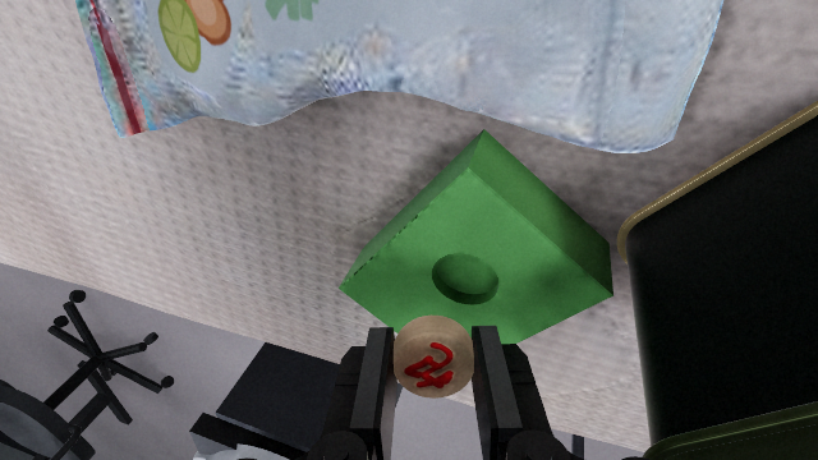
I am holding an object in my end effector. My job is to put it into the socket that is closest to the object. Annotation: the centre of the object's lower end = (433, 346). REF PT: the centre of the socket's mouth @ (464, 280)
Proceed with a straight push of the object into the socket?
No. Swing the object's rear end 12.3° left and 17.7° farther from the camera, pivoting on its leading end. Shift the object 3.3 mm right and 5.3 mm farther from the camera. Then slide it straight in.
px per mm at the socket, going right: 2.7
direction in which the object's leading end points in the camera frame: [0.04, -0.38, 0.93]
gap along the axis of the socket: 37.3 mm
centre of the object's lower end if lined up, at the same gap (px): (440, 359)
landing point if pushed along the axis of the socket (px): (459, 267)
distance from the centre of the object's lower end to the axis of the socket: 6.3 mm
